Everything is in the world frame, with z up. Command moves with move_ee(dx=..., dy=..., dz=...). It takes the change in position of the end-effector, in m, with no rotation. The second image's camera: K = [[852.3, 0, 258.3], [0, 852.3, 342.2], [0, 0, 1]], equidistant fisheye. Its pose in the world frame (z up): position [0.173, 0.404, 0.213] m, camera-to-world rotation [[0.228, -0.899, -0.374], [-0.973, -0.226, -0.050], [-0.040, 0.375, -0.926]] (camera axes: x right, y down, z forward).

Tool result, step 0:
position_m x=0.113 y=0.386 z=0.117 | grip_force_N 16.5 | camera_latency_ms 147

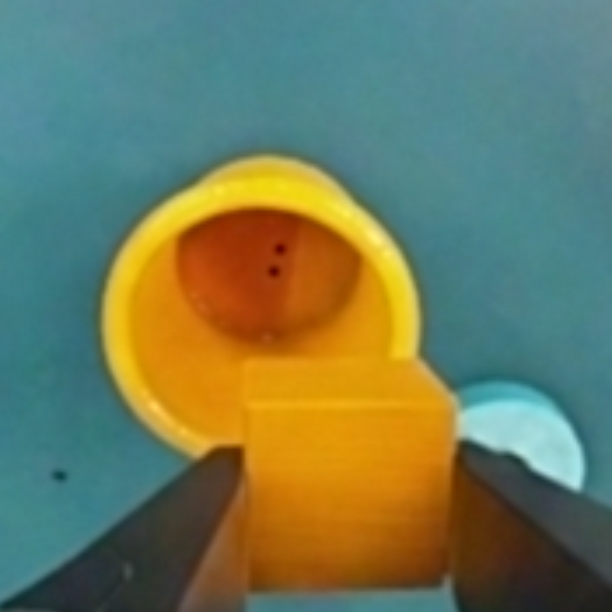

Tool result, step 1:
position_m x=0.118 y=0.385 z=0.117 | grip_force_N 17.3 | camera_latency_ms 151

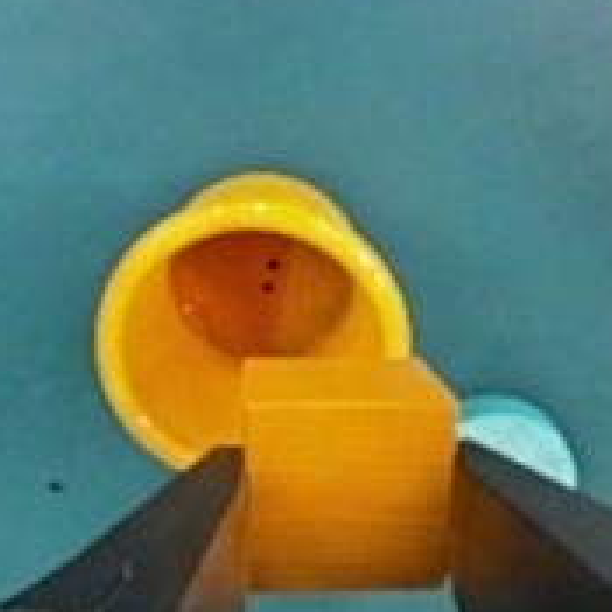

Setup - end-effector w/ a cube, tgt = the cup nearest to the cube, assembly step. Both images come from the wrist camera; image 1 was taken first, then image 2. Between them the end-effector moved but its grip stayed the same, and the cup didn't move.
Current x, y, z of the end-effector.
x=0.118 y=0.385 z=0.117

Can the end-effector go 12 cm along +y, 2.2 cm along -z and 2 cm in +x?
move_ee(dx=0.020, dy=0.120, dz=-0.022)
